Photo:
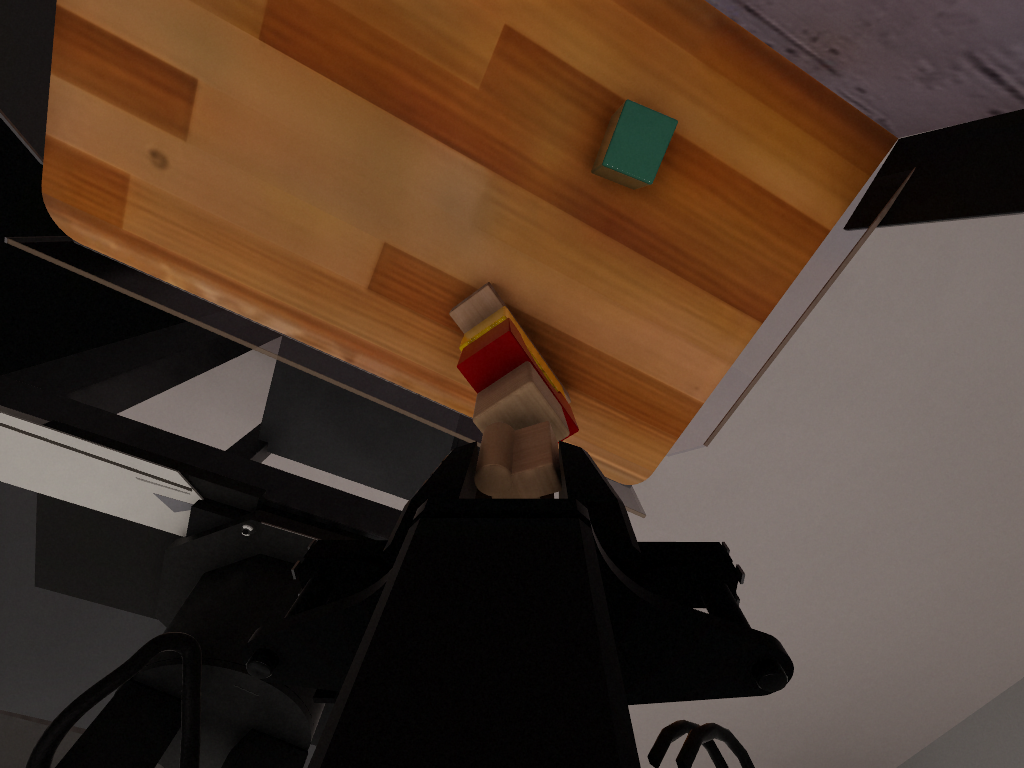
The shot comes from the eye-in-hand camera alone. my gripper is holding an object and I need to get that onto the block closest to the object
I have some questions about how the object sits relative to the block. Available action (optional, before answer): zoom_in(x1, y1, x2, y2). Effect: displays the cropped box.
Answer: zoom_in(430, 350, 610, 530)
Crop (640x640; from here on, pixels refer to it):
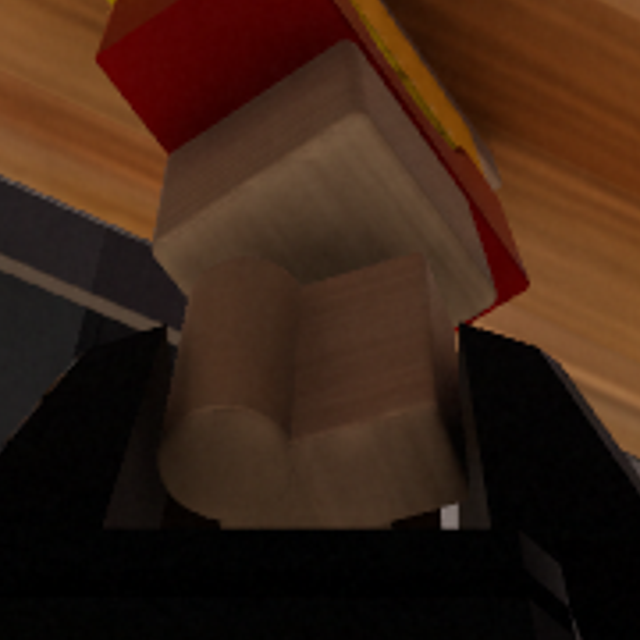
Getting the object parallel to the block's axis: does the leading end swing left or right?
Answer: Left
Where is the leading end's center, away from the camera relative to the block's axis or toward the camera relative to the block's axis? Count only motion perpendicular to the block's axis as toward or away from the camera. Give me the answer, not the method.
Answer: Away
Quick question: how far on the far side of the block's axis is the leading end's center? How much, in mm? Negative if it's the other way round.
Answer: 2
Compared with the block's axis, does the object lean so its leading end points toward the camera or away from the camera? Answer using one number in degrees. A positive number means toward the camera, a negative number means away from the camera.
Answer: 3.6
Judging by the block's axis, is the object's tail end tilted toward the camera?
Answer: No
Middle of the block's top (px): (325, 279)
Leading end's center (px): (318, 365)
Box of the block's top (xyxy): [145, 111, 502, 432]
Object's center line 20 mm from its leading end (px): (313, 491)
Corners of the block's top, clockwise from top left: (145, 252), (361, 111), (502, 305), (292, 432)
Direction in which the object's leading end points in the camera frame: [0.04, -0.42, 0.91]
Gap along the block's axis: 15 mm
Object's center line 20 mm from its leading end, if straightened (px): (324, 479)
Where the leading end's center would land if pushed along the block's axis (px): (315, 298)
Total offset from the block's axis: 3 mm
